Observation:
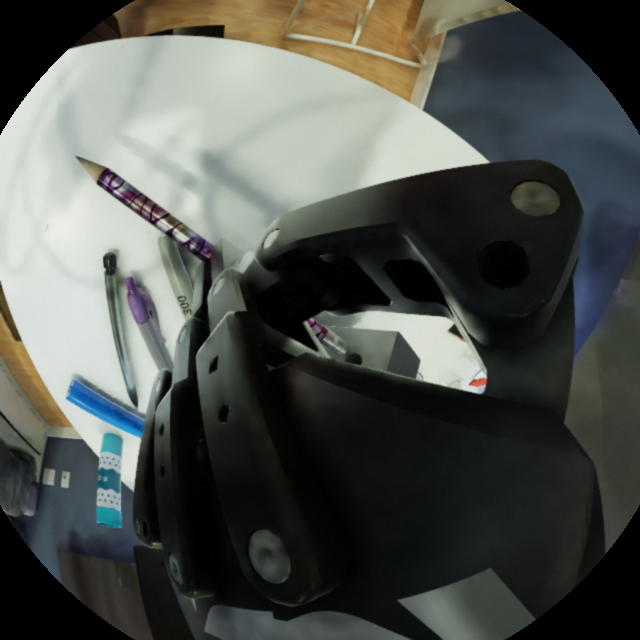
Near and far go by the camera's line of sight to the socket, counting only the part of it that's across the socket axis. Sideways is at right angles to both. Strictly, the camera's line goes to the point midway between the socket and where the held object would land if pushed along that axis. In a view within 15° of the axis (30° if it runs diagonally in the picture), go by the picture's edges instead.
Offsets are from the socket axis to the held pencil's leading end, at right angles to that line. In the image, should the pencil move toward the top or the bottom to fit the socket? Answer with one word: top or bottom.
bottom

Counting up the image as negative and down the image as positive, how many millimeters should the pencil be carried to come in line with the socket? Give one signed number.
+3 mm

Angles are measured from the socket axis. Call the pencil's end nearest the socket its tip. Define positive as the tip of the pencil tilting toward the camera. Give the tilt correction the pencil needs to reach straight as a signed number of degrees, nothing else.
-7

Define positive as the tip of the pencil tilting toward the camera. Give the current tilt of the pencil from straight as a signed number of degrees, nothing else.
7

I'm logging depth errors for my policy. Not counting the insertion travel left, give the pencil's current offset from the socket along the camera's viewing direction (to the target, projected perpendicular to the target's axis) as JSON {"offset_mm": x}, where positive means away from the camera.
{"offset_mm": 8}

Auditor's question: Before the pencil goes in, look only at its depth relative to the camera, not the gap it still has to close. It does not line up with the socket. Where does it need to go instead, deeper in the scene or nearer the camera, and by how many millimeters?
Nearer the camera, 8 mm
